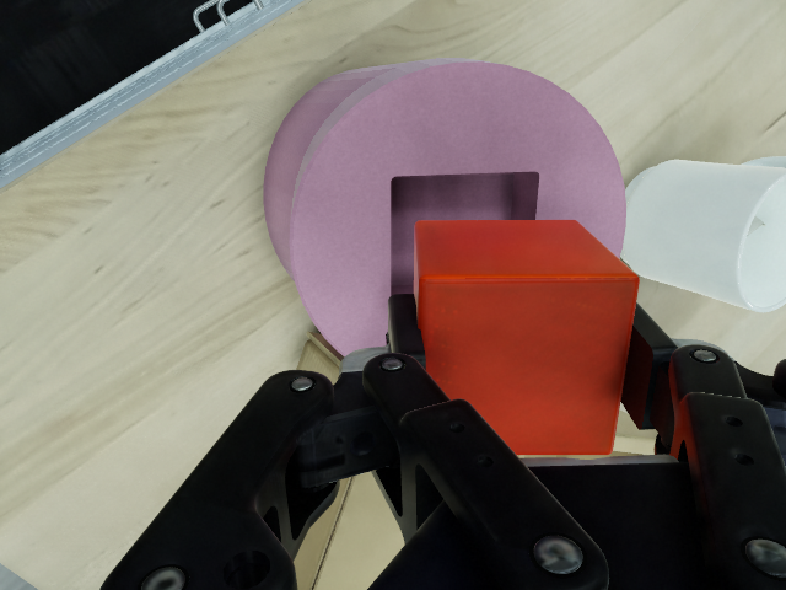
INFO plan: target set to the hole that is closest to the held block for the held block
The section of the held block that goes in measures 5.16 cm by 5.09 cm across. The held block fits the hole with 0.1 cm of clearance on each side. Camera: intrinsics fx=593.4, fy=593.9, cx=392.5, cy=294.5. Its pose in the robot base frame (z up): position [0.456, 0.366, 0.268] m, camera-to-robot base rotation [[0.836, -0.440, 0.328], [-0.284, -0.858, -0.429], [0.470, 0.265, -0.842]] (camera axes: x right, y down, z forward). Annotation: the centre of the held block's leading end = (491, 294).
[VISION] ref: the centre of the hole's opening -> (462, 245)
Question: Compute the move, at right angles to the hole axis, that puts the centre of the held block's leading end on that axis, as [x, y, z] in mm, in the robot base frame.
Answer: [-0.8, 7.5, -0.4]
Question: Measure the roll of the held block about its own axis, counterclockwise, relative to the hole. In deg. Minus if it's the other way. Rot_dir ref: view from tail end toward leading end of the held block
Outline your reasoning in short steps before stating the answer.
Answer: Across its leading end, its midline runs from (413, 294) to (570, 294)
Matched to the hole, that would run from (413, 294) to (570, 294)
So it's rolled about 0°
=> 0
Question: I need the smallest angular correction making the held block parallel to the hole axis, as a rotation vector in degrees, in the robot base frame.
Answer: [4, 7, 2]
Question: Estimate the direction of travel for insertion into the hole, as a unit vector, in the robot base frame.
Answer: [0.37, -0.01, -0.93]
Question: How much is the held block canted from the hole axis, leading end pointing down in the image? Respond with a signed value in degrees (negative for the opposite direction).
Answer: 2
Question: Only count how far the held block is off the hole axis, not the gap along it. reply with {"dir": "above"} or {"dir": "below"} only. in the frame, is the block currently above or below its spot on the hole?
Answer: {"dir": "below"}
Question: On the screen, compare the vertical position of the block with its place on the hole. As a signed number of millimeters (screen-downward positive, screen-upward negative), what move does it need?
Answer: -6.9 mm
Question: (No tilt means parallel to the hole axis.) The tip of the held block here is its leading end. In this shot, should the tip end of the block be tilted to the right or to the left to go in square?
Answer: It should be tilted to the left.
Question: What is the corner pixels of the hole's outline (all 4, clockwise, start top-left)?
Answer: (390, 176), (540, 171), (527, 306), (391, 314)
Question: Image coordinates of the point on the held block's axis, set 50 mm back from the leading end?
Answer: (518, 369)
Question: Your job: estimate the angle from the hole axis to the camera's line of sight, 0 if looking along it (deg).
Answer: 24 deg
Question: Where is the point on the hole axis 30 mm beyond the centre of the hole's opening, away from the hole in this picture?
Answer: (484, 276)
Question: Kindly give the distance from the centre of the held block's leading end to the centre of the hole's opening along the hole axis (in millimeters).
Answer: 29.2 mm
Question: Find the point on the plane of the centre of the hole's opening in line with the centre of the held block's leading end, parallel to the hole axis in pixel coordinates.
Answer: (469, 262)
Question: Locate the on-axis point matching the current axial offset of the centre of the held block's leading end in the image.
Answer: (483, 275)
